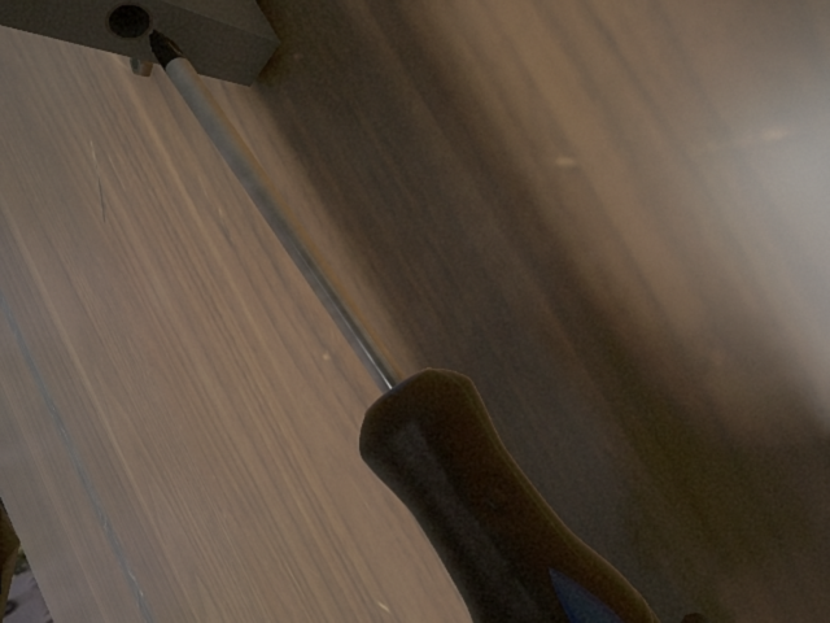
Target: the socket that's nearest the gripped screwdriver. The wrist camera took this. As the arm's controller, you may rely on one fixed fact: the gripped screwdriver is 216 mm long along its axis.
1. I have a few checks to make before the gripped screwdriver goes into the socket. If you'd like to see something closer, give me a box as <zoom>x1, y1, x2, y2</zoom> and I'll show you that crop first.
<zoom>70, 10, 220, 160</zoom>
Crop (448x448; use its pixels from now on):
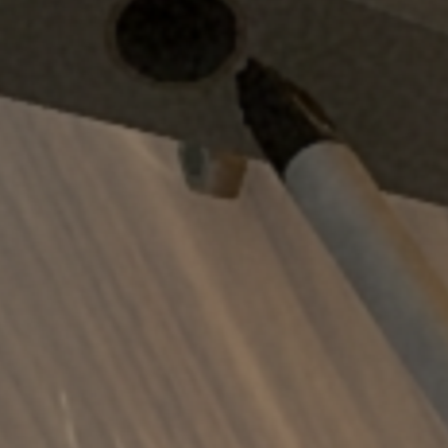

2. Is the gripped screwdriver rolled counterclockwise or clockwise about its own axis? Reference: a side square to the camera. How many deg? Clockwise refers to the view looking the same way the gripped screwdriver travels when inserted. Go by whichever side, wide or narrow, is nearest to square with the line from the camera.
counterclockwise, 24°

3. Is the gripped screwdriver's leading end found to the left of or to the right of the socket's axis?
right
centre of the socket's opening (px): [177, 34]
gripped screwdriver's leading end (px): [252, 71]
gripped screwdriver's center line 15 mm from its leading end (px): [347, 212]
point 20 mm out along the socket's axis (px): [286, 231]
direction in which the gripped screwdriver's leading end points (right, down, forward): [-0.57, -0.81, 0.14]
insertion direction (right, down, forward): [-0.51, -0.85, 0.15]
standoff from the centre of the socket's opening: 5.8 mm
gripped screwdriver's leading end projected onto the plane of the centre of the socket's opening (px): [221, 16]
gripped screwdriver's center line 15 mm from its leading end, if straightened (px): [335, 218]
